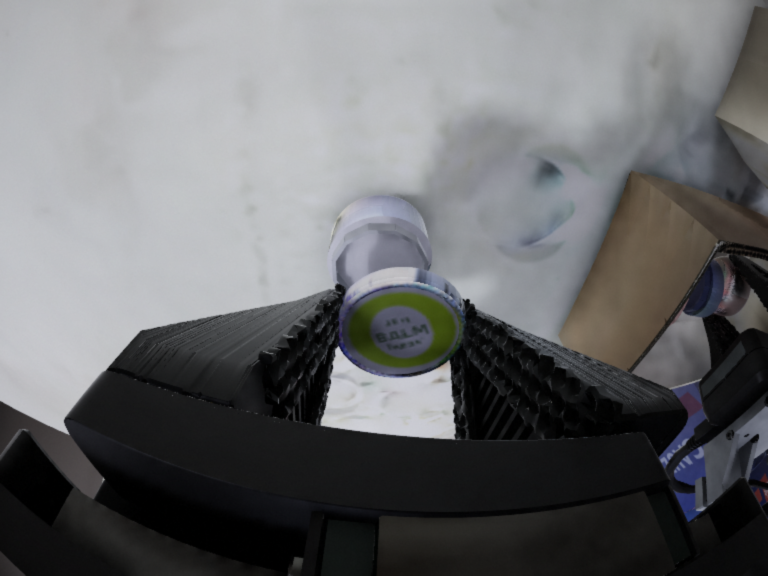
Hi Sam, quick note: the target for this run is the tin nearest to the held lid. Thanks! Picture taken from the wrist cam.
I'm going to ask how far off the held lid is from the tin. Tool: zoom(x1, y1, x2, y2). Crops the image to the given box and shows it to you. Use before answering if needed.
zoom(270, 170, 530, 430)
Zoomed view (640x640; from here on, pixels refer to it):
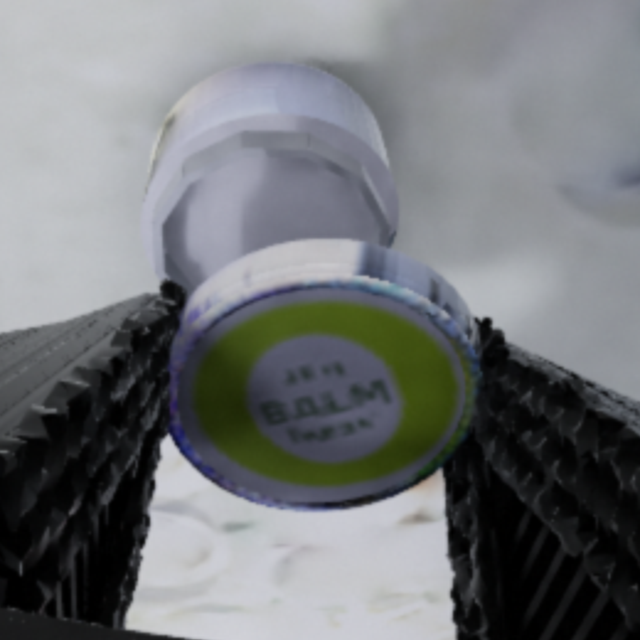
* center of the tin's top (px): (271, 250)
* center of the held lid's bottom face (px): (321, 374)
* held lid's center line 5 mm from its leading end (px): (321, 399)
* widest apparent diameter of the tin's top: 239 px
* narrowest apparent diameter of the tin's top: 188 px
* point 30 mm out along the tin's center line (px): (279, 405)
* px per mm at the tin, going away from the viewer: 5.4
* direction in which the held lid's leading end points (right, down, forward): [0.05, -0.56, 0.83]
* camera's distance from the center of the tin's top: 11.9 cm
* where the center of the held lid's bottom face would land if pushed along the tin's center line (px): (310, 268)

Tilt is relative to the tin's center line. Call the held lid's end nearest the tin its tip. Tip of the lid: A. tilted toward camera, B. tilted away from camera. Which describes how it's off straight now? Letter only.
B

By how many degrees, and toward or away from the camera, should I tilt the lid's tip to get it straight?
7 degrees, toward the camera.

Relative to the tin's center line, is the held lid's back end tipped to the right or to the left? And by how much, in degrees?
left, 5°

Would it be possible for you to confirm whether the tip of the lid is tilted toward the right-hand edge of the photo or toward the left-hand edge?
It is tilted toward the right-hand edge.

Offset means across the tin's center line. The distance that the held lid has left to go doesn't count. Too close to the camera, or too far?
Too far.

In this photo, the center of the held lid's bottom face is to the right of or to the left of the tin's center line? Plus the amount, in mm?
right, 5.6 mm

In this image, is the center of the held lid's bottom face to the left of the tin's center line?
no
